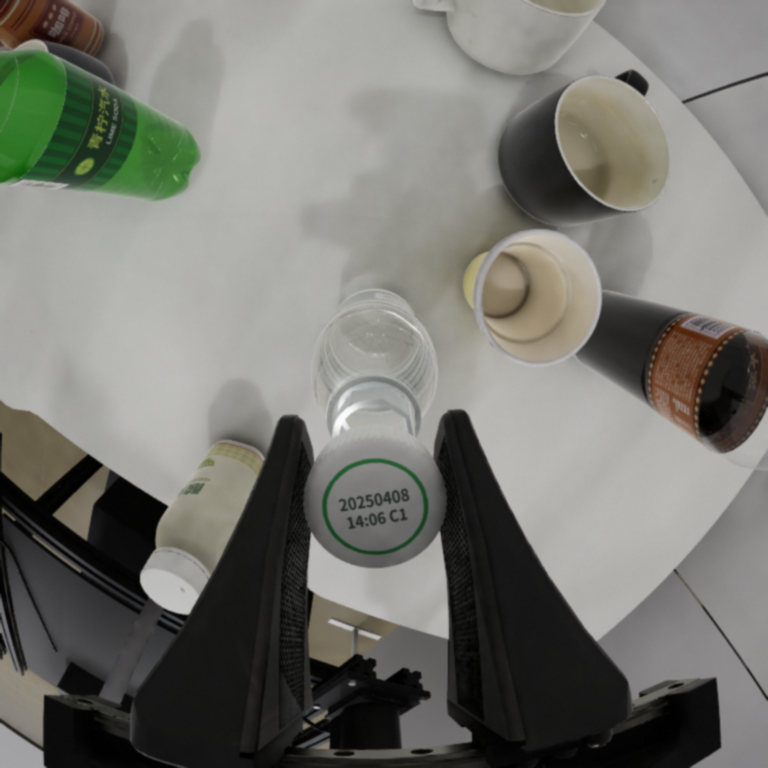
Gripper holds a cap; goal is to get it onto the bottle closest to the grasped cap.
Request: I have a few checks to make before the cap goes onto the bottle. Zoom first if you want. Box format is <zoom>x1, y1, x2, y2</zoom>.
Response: <zoom>280, 360, 500, 580</zoom>
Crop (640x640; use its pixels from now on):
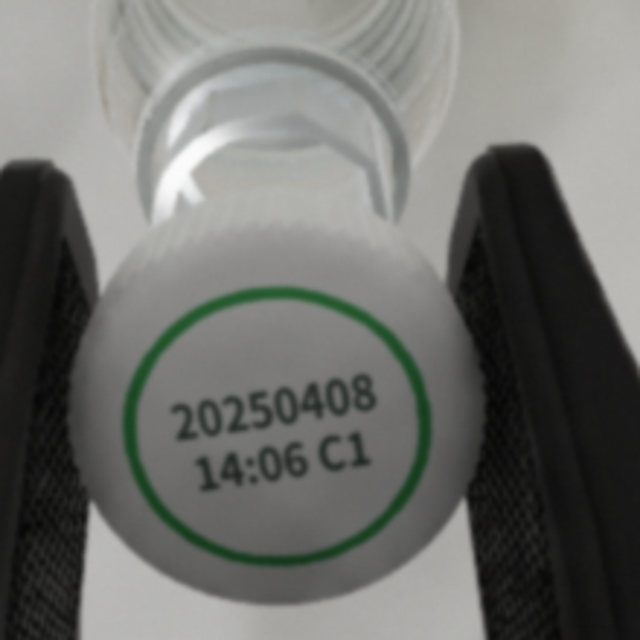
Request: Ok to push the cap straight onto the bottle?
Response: No. Tilt the cap's rear end 14° to the far side, pivoting on its leading end. Then push it straight on.
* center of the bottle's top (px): (273, 228)
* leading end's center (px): (275, 367)
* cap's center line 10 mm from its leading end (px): (276, 412)
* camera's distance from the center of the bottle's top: 12.1 cm
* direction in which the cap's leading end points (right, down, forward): [-0.03, -0.09, 1.00]
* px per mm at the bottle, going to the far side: 8.6
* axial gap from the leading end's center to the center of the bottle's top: 27.0 mm
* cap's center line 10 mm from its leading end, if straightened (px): (276, 439)
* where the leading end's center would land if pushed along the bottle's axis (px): (274, 223)
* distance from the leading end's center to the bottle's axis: 0.5 mm
